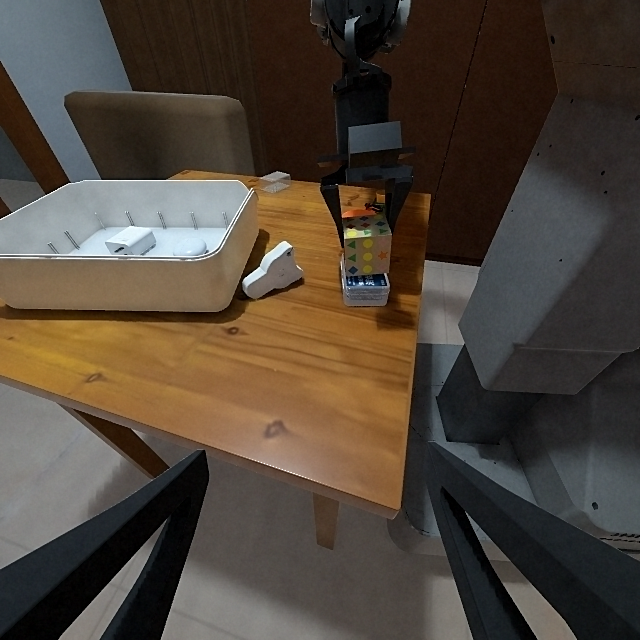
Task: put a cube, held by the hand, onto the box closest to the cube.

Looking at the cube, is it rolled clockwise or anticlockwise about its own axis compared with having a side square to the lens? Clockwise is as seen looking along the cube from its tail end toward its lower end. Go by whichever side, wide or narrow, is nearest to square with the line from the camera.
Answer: Anticlockwise

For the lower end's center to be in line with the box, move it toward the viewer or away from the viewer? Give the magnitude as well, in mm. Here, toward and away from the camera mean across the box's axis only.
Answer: Unclear from this view: somewhere between 8 mm toward and 3 mm away. I'd look again from closer, or from another side.

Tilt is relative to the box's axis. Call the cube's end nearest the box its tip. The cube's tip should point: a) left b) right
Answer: a

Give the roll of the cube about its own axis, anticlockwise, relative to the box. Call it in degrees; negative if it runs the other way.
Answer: -0.3
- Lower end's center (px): (365, 263)
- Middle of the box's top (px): (364, 268)
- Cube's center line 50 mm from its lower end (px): (365, 229)
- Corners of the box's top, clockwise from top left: (341, 251), (380, 251), (391, 288), (345, 288)
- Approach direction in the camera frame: [0.01, 0.72, 0.69]
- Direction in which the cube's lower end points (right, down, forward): [0.10, 0.71, 0.70]
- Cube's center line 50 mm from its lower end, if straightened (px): (369, 228)
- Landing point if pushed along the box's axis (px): (364, 268)
